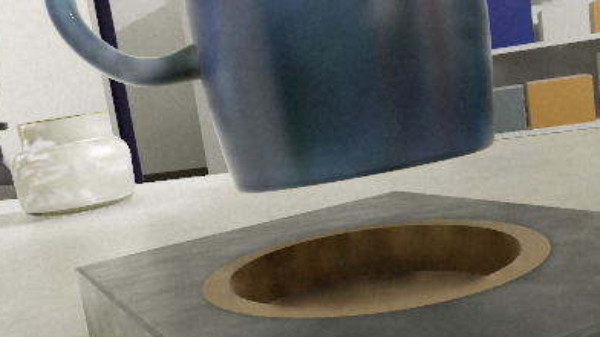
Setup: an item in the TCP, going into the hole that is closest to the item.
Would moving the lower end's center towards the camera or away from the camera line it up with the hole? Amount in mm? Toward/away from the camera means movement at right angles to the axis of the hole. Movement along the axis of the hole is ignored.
away, 0.1 mm

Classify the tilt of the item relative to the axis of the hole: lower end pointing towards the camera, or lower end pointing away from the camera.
towards

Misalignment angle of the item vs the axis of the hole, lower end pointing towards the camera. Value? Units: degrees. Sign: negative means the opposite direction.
4

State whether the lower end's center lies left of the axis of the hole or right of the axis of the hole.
right
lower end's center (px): (363, 169)
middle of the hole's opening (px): (371, 259)
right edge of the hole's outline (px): (517, 239)
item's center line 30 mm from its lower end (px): (337, 25)
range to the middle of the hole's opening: 15.7 cm
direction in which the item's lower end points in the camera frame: [0.19, 0.98, 0.10]
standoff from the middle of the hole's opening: 19.2 mm
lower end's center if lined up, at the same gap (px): (358, 170)
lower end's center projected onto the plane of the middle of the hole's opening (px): (375, 258)
